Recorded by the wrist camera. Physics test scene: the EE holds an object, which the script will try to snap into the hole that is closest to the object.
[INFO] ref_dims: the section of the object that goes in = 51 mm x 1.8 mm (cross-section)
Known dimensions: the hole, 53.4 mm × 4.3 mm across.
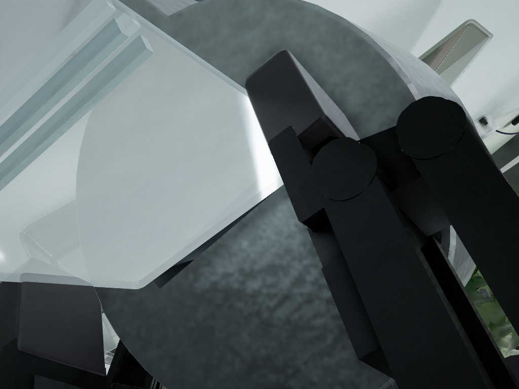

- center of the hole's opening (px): (229, 216)
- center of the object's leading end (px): (226, 221)
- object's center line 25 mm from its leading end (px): (148, 200)
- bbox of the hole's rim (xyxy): [149, 129, 327, 289]
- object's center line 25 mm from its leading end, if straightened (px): (146, 241)
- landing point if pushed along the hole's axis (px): (239, 218)
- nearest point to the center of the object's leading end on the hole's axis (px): (216, 219)
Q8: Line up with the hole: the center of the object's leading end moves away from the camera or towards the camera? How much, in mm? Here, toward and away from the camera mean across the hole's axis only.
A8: 2.4 mm away
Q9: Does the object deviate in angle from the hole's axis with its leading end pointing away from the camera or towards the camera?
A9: away
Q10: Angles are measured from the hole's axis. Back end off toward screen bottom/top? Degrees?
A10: Toward screen top, 15°
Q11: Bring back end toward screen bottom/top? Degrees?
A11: Toward screen bottom, 15°
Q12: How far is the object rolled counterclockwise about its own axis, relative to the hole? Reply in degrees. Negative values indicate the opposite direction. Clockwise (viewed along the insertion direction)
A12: -1
